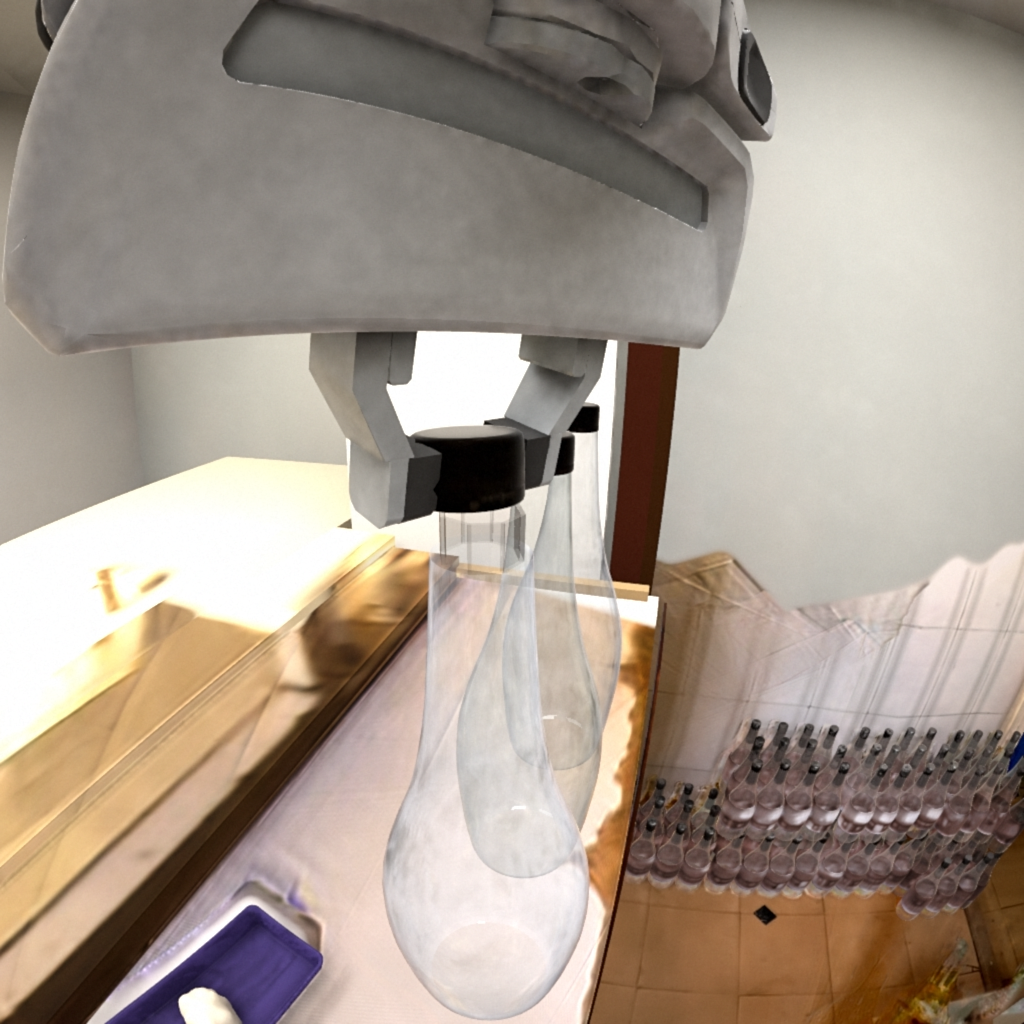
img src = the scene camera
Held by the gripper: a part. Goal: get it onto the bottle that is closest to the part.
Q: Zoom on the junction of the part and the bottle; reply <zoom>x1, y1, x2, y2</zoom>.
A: <zoom>370, 370, 590, 590</zoom>
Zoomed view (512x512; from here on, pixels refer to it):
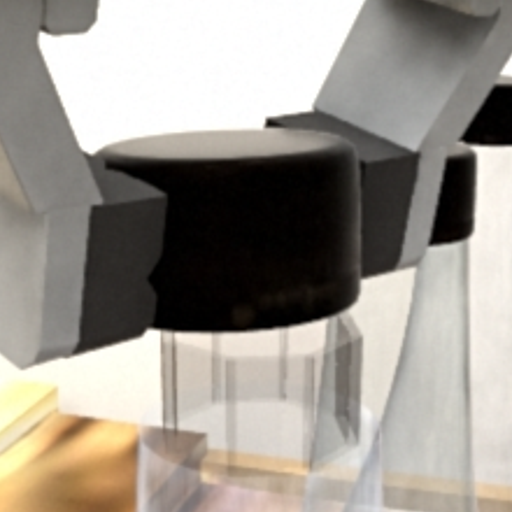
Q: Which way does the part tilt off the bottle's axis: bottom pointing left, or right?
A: Right
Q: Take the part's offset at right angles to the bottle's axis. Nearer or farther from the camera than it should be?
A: nearer
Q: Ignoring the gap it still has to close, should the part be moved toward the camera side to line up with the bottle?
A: No
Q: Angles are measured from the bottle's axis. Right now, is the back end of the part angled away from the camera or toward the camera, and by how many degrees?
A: Away from the camera, 3 degrees
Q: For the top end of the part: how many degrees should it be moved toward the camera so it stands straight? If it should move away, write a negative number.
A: +3°
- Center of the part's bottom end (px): (228,297)
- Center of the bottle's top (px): (258,326)
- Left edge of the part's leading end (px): (96,301)
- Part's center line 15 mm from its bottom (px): (223,166)
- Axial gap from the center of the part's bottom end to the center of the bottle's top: 5 mm
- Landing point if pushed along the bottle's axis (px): (228,336)
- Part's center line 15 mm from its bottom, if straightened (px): (228,167)
